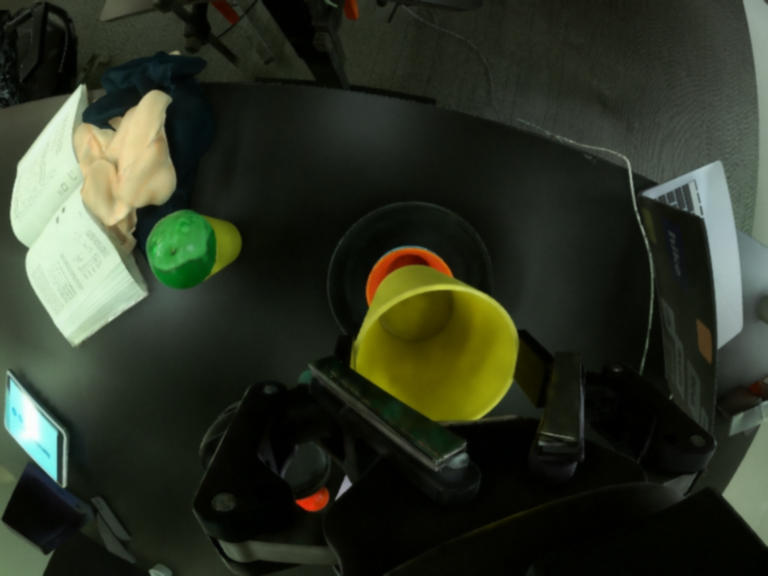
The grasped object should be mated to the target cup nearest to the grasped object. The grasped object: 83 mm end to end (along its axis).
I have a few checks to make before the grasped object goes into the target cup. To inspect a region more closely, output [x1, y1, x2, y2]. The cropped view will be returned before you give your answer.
[290, 160, 540, 410]
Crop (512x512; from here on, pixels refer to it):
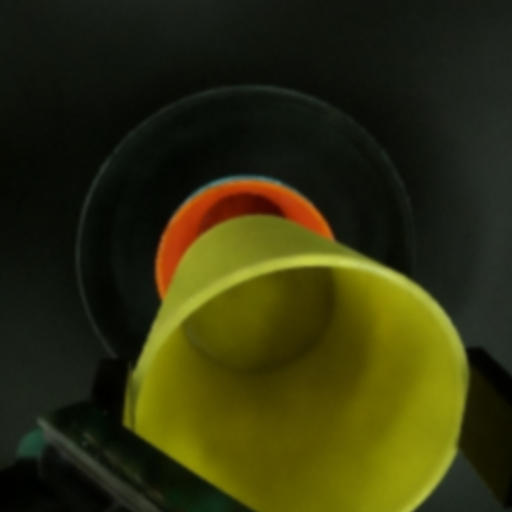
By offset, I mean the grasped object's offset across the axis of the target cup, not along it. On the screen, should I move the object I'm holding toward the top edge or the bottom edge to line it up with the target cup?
bottom
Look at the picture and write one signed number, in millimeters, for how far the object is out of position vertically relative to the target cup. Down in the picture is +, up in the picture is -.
-8 mm
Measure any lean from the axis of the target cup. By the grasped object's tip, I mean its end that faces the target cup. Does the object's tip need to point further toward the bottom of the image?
Yes
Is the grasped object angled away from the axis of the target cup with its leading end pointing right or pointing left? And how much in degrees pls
left, 6°
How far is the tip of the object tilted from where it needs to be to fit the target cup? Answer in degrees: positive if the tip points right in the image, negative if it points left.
-6°
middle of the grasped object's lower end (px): [255, 296]
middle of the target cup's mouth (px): [247, 272]
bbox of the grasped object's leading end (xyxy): [170, 214, 337, 372]
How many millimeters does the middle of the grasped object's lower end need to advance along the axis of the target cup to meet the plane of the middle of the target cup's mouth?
Unclear when looking along the axis: about 57 to 89 mm. A side view would help.
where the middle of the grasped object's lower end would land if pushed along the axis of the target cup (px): [250, 254]
